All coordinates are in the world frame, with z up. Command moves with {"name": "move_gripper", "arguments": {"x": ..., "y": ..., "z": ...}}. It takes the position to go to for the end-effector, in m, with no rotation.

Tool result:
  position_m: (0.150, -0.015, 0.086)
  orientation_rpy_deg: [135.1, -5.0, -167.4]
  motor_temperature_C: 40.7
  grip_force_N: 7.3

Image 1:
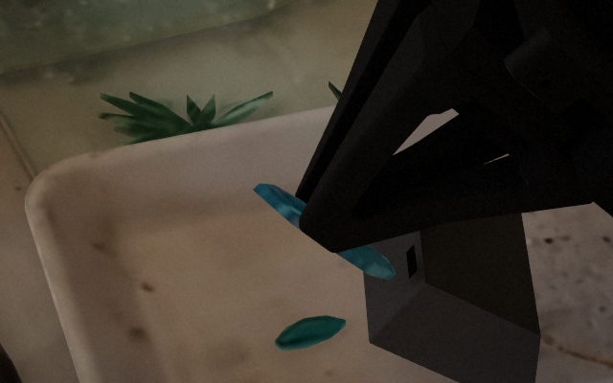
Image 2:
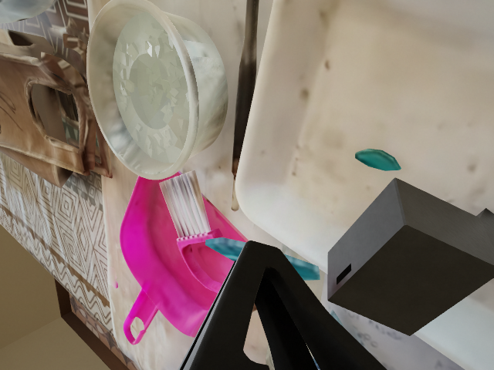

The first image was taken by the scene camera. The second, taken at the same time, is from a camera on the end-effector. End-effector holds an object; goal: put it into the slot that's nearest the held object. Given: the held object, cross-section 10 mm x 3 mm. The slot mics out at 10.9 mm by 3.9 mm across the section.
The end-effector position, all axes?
(0.150, -0.015, 0.086)
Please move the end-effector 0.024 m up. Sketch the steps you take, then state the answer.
Now at (0.150, -0.015, 0.086)
Move by (0.000, 0.000, 0.024)
x: 0.150 + 0.000 = 0.150
y: -0.015 + 0.000 = -0.015
z: 0.086 + 0.024 = 0.110
Answer: {"name": "move_gripper", "arguments": {"x": 0.150, "y": -0.015, "z": 0.110}}
